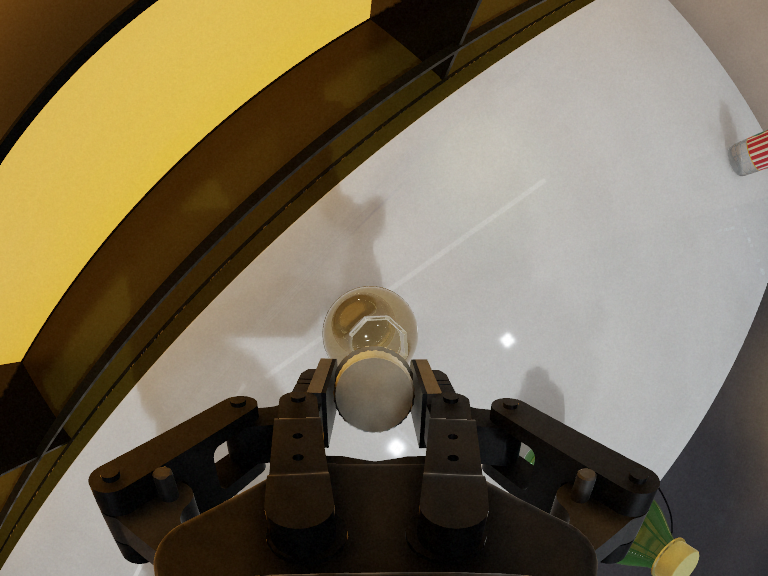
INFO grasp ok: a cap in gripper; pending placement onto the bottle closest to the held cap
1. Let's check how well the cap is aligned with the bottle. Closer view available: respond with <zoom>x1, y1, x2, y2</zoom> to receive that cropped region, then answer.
<zoom>320, 270, 520, 470</zoom>
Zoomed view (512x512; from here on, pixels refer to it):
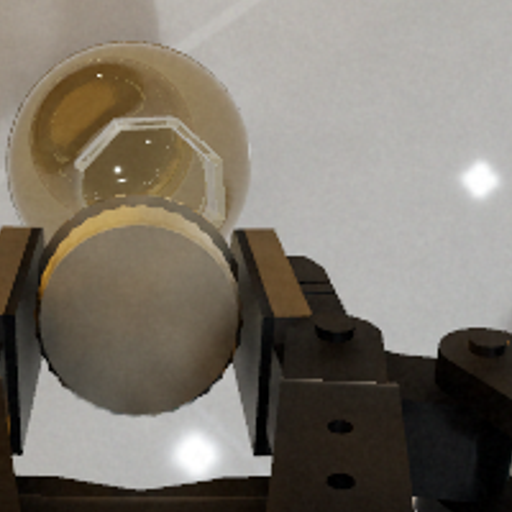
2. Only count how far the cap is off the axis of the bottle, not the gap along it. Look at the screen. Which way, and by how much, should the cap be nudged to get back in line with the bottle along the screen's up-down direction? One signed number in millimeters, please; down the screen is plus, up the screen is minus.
-15.4 mm
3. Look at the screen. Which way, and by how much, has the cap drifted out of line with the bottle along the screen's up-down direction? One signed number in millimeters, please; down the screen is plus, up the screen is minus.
+15.4 mm
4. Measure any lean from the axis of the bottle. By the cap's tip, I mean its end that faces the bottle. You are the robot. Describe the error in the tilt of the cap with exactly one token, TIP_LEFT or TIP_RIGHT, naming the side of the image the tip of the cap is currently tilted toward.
TIP_RIGHT
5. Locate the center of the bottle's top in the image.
(150, 193)
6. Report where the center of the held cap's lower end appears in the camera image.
(137, 296)
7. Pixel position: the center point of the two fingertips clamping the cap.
(137, 297)
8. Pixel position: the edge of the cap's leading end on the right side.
(242, 295)
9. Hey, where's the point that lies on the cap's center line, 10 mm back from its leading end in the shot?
(138, 311)
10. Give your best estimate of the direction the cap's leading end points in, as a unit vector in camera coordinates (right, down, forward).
[-0.03, 0.04, 1.00]
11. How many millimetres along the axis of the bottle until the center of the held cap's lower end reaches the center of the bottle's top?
Hard to tell from nearly end-on: roughly 0 to 14 mm. A side view would settle it.
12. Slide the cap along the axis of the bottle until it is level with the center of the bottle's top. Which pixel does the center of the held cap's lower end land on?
(134, 284)
